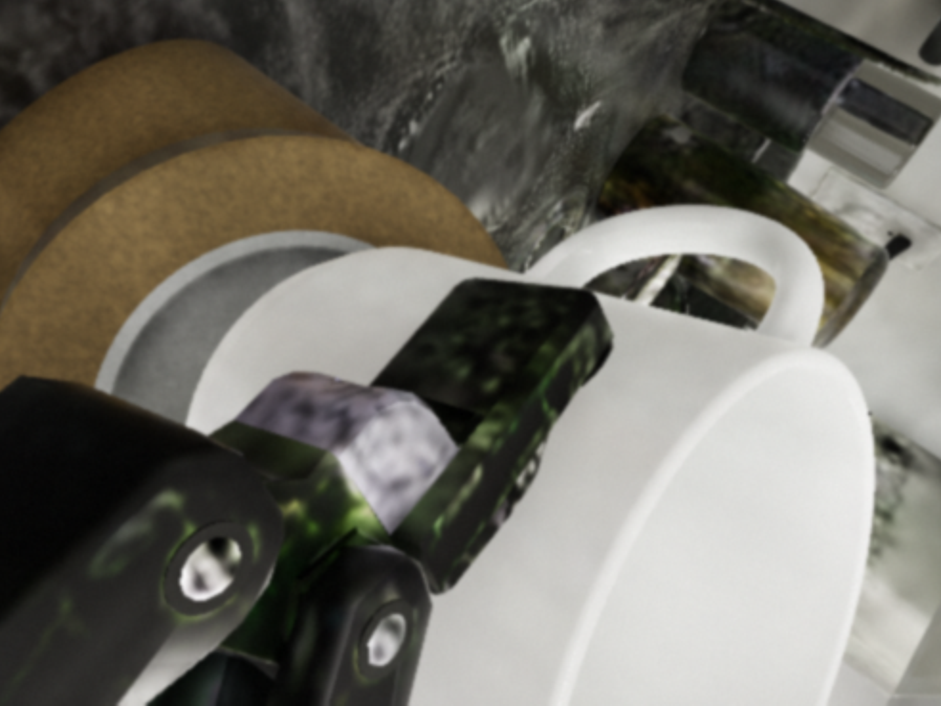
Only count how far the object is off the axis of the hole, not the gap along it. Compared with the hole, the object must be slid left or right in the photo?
Left
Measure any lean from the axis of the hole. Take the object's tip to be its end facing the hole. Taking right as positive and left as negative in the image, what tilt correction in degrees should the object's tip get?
16°
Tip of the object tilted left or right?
Left
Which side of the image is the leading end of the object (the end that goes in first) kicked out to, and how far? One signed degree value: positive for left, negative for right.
16°
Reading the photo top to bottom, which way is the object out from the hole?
Toward the top
